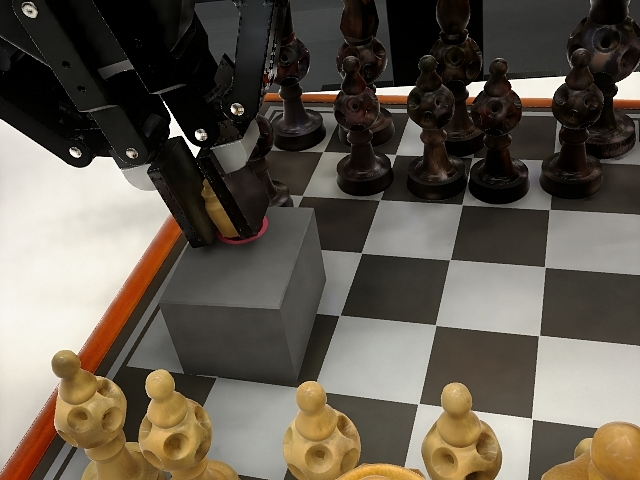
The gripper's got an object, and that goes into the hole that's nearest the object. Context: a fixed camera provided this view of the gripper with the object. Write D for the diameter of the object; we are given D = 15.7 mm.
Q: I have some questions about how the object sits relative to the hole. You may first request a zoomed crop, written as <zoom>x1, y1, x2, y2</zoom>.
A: <zoom>200, 180, 300, 280</zoom>
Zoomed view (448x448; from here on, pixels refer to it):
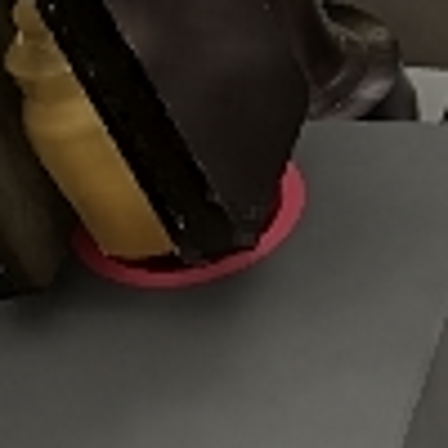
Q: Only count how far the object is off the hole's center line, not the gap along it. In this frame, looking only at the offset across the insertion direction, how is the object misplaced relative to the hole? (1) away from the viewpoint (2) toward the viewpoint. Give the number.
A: 2
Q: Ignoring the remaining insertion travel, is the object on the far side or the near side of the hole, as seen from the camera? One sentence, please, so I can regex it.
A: It is on the near side.
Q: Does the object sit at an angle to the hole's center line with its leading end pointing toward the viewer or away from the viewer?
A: toward
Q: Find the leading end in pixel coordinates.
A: (173, 207)
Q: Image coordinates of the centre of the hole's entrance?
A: (186, 209)
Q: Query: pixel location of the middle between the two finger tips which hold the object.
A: (136, 193)
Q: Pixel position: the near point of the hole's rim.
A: (201, 267)
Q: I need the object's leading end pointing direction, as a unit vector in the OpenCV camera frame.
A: [0.37, 0.74, 0.55]
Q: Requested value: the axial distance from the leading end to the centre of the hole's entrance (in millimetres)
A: 2.0 mm
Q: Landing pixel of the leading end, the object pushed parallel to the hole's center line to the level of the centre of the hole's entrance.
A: (177, 225)
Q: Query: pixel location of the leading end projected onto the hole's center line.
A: (182, 191)
